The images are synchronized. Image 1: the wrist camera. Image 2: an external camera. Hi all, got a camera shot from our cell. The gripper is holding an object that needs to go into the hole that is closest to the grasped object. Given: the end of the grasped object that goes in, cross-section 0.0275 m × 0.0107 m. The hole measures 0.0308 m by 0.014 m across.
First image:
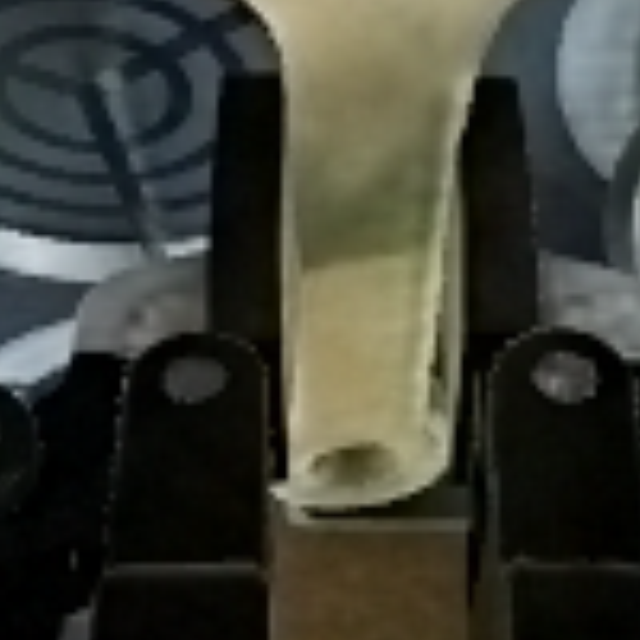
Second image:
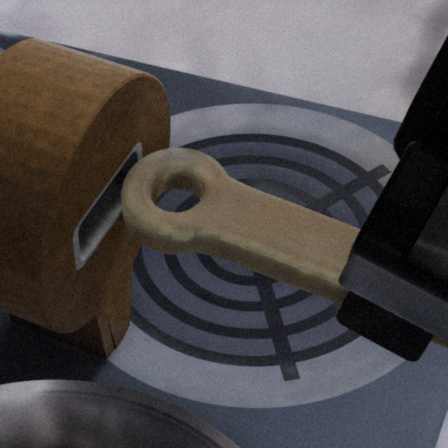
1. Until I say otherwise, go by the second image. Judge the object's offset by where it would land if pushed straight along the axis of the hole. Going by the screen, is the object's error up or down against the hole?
The error is up on the screen.
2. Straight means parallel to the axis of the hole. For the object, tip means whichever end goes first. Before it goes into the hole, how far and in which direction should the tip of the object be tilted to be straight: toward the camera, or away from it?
3° away from the camera
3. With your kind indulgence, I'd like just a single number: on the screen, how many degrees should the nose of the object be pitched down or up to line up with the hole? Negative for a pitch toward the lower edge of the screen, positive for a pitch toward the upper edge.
-3°
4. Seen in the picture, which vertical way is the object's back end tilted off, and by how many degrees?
Down, 3°
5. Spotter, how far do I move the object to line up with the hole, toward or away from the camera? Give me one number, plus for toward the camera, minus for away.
+5 mm
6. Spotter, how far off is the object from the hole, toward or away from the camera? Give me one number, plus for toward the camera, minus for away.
-5 mm
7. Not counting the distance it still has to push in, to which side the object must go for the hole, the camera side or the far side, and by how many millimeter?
To the camera side, 5 mm.
